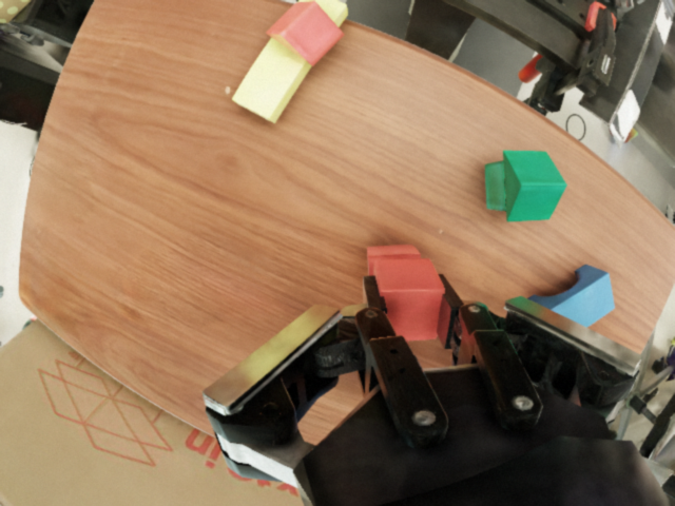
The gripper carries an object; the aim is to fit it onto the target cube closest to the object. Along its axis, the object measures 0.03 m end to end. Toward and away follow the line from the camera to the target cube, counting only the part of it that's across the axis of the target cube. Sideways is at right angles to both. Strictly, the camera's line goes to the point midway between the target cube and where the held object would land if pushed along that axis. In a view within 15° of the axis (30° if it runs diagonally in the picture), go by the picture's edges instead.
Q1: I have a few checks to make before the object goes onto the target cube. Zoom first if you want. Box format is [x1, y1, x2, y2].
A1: [320, 220, 450, 350]
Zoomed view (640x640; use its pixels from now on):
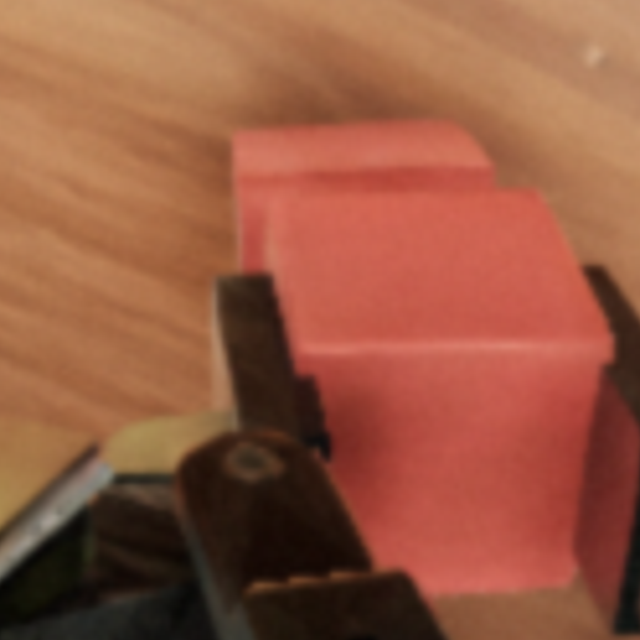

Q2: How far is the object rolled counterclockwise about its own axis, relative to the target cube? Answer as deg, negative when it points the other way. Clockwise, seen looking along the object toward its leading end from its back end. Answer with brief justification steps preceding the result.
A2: Across its leading end, its midline runs from x=261, y=311 to x=526, y=304
Matched to the target cube, that would run from x=261, y=319 to x=526, y=296
So it's rolled about 4° clockwise
So: -4

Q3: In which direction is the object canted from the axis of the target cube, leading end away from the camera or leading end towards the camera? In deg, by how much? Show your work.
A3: Leading end at x=395, y=308
30 mm back along its center line: x=446, y=473
If it were straight, that would be at x=433, y=396
The difference has a component of 81.2 px away from the camera
At about 10.21 px/mm, that's 81.2 / 10.21 = 8.0 mm
Its back end leans asin(8.0 / 30) = 15° that way, so its leading end points towards the camera
So: Towards, 15°

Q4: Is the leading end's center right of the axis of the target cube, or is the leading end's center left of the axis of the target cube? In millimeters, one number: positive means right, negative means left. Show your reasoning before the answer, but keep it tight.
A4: Leading end at x=395, y=308, target cube at x=372, y=299
Gap along the axis ≈ 6.9 mm
Pushed straight on, it lands at x=388, y=291
Its miss has a component of 18.1 px right
Scale that way ≈ 8.94 px/mm
Offset = 18.1 / 8.94 = 2.0 mm
So: +2.0

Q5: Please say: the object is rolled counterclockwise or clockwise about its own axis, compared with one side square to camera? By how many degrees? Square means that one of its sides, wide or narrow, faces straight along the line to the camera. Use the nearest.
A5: Clockwise, 19°
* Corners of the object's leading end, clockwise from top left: x=266, y=190, x=540, y=185, x=512, y=414, x=257, y=422
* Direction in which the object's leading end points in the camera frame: [0.00, -0.43, 0.90]
